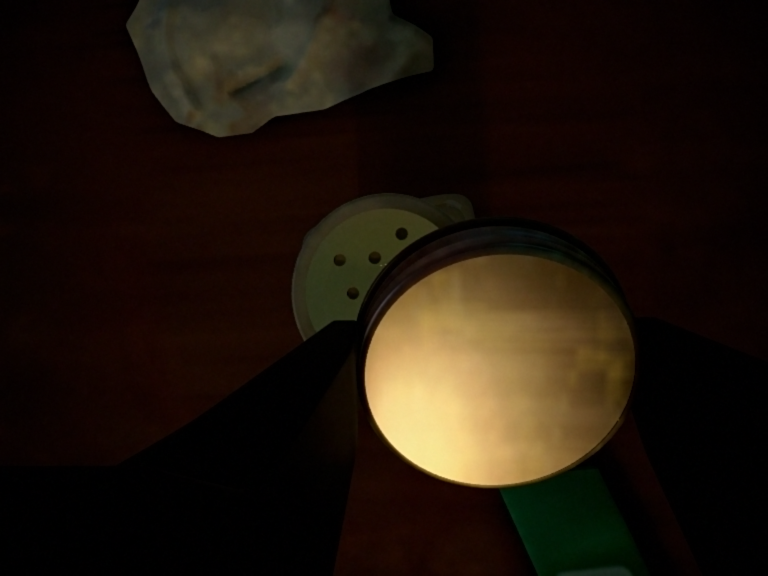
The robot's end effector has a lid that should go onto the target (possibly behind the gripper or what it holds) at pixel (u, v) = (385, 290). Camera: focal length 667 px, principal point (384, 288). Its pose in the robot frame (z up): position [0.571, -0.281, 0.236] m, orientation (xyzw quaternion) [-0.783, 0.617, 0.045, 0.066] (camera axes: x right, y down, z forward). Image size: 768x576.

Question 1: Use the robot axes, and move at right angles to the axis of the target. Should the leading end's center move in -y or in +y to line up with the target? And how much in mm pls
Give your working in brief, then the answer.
Move right ≈ -20.4 mm, along [0.24, -0.97, 0.00]
Move down in the image ≈ -10.0 mm, along [-0.97, -0.24, 0.00]
y: -20.4 × -0.97 + -10.0 × -0.24 = 22.2 mm
Answer: 22.2 mm +y
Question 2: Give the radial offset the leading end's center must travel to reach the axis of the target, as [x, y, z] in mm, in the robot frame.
[4.9, 22.2, 0.0]
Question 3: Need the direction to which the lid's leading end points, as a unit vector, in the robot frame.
[0.42, 0.21, -0.88]
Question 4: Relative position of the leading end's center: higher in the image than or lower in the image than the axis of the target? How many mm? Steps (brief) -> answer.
Leading end at (490, 345), target at (385, 290)
Gap along the axis ≈ 20.1 mm
Pushed straight on, it lands at (489, 341)
Its miss has a component of 51.0 px down in the image
Scale that way ≈ 5.08 px/mm
Offset = 51.0 / 5.08 = 10.0 mm
Answer: 10.0 mm lower
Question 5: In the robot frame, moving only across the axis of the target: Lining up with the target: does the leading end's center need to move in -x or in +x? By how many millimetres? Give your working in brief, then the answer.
Move right ≈ -20.4 mm, along [0.24, -0.97, 0.00]
Move down in the image ≈ -10.0 mm, along [-0.97, -0.24, 0.00]
x: -20.4 × 0.24 + -10.0 × -0.97 = 4.8 mm
Answer: 4.8 mm +x
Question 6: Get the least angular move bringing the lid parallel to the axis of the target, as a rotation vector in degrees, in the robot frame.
[-12, 25, 0]
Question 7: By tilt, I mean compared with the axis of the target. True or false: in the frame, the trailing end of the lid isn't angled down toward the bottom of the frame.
False
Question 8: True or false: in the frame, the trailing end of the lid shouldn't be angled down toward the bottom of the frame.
True
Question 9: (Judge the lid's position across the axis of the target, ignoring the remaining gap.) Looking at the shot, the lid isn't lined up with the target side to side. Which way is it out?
Right
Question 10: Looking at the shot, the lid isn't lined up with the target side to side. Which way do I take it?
Left
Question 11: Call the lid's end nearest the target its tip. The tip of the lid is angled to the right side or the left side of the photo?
It is angled to the left side.
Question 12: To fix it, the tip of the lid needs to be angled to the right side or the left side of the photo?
It needs to be angled to the right side.
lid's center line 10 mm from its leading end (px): (497, 377)
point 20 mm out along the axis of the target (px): (368, 285)
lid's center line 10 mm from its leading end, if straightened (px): (490, 347)
